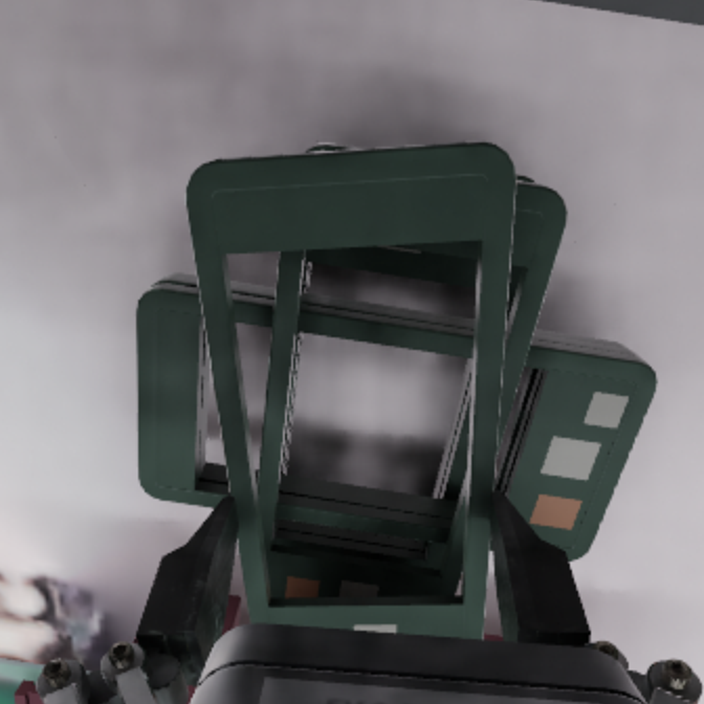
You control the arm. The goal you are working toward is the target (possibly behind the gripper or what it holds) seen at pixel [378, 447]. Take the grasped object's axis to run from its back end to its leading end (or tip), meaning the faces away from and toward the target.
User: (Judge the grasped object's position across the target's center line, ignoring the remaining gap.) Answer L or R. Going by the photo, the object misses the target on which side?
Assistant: L
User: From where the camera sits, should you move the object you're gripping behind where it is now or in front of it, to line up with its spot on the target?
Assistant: Behind
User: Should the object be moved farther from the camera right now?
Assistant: Yes
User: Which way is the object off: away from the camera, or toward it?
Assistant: toward
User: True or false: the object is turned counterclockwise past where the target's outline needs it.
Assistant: True
